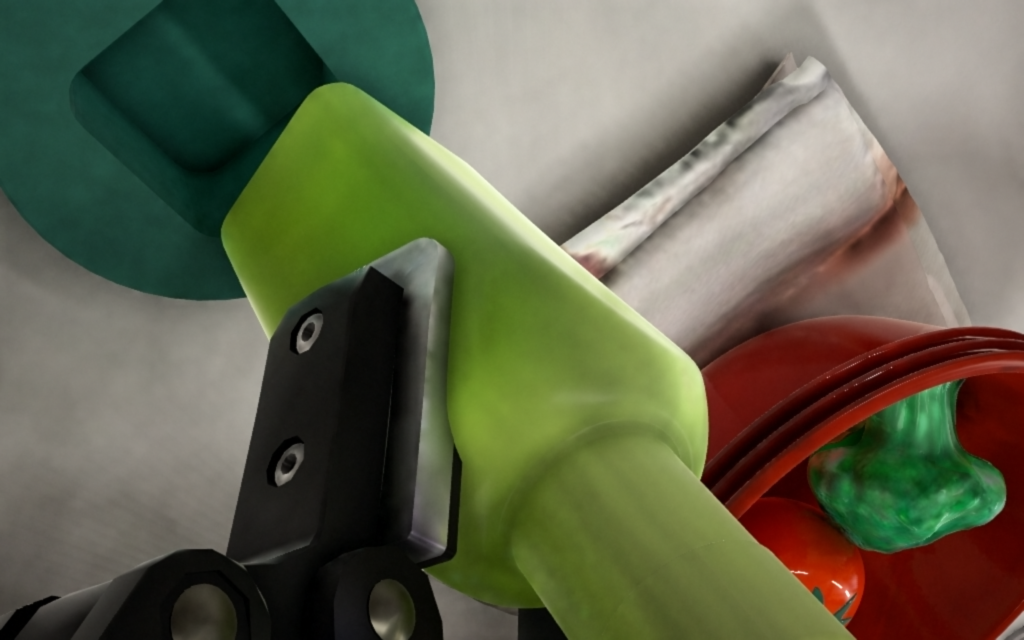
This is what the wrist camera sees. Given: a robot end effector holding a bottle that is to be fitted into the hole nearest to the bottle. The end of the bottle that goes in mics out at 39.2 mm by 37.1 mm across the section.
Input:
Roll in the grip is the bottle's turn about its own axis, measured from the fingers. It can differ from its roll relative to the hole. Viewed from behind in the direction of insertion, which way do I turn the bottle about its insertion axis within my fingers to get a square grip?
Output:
Clockwise
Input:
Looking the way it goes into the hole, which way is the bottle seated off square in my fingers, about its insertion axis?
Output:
Counterclockwise
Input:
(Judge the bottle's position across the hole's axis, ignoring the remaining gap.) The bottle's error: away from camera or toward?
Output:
Away from the camera.
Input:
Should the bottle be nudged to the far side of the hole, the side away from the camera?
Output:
No
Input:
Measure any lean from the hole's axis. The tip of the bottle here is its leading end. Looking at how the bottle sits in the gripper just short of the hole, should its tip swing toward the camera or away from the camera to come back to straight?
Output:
Its tip should swing 2.3° toward the camera.
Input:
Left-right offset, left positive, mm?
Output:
-12.7 mm
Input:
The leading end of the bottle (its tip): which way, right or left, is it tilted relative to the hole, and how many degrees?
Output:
Left, 3.3°
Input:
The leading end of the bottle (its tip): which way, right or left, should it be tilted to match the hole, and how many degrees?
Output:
Right, 3.3°
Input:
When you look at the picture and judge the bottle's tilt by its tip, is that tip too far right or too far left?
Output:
The tip is too far left.
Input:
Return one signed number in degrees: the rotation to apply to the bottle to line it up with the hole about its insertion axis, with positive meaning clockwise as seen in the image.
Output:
15.7
